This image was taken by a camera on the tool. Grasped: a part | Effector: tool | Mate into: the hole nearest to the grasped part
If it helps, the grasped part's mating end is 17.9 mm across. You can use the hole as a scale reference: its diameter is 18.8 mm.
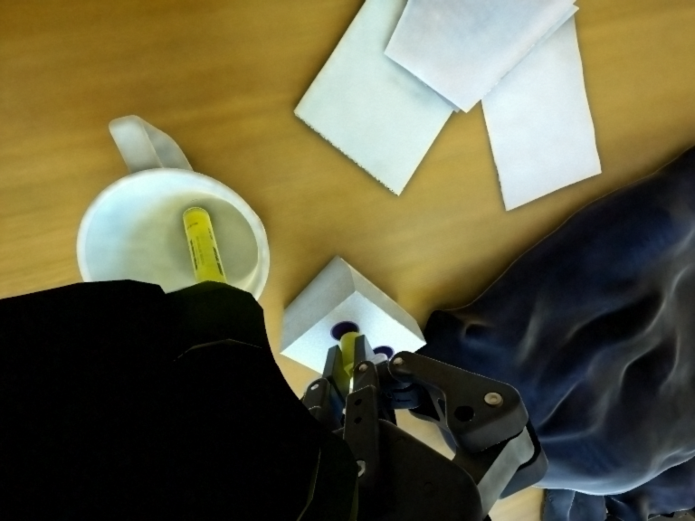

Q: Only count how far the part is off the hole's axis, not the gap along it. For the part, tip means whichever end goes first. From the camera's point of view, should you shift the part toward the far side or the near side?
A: The near side
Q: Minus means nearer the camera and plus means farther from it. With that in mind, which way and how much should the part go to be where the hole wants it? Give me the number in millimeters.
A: -5.3 mm
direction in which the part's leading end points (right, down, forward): [-0.12, -0.53, 0.84]
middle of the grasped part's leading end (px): (351, 339)
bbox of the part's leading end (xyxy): [340, 331, 362, 346]
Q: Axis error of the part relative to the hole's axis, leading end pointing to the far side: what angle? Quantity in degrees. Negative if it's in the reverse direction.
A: 0.5
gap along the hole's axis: 3.4 mm
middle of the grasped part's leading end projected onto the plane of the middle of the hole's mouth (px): (350, 335)
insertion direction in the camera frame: [-0.12, -0.54, 0.83]
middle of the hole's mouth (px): (345, 331)
